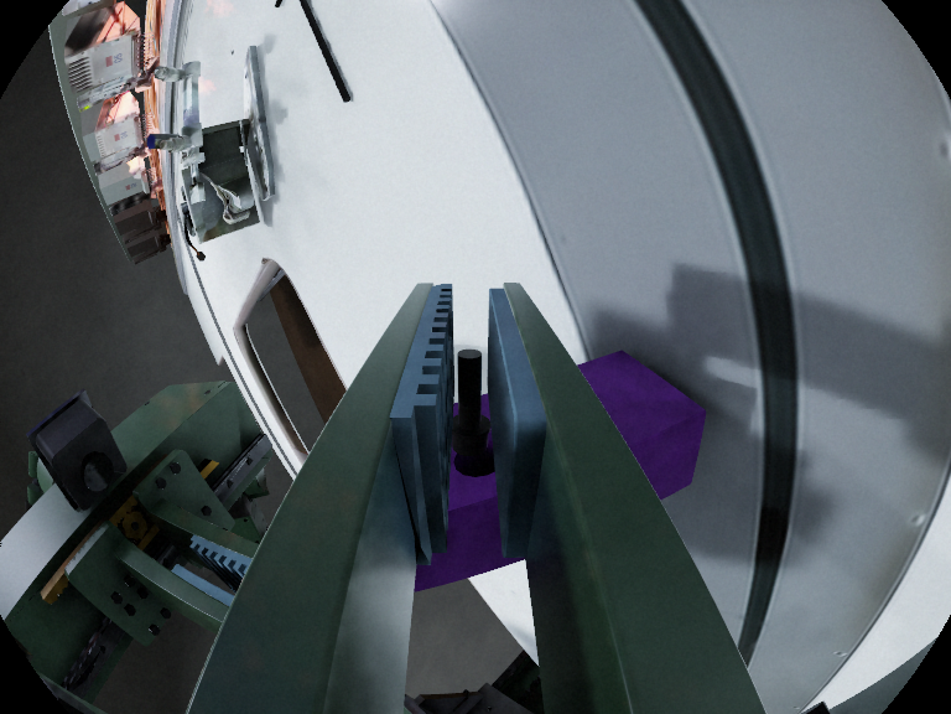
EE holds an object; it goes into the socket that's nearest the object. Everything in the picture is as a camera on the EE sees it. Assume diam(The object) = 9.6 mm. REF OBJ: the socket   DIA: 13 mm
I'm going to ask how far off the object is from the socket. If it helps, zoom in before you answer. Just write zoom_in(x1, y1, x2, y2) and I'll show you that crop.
zoom_in(370, 320, 590, 540)
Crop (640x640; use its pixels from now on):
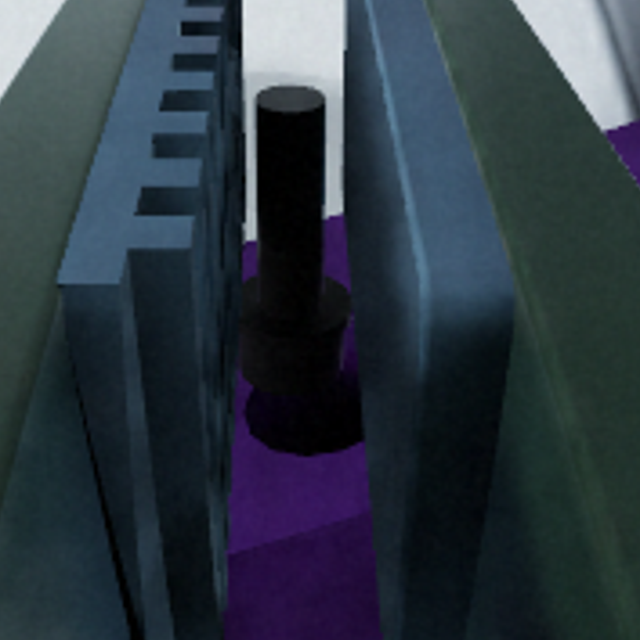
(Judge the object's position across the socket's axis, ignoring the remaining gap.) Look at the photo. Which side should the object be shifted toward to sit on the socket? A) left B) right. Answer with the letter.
B
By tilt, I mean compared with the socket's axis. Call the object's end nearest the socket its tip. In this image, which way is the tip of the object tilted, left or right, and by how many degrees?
Left, 11.9 degrees
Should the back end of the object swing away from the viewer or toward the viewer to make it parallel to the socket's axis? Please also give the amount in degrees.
1.0° toward
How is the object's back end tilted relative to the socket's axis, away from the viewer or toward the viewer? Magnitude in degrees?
1.0° away
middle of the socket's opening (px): (322, 399)
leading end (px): (290, 363)
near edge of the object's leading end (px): (299, 396)
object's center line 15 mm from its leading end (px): (290, 199)
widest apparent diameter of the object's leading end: 103 px
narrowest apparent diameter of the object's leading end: 62 px
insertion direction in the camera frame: [0.19, 0.88, 0.44]
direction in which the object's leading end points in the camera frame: [-0.01, 0.92, 0.40]
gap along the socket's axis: 4.3 mm
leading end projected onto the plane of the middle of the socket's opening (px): (301, 402)
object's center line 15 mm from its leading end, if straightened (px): (248, 207)
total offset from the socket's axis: 1.7 mm
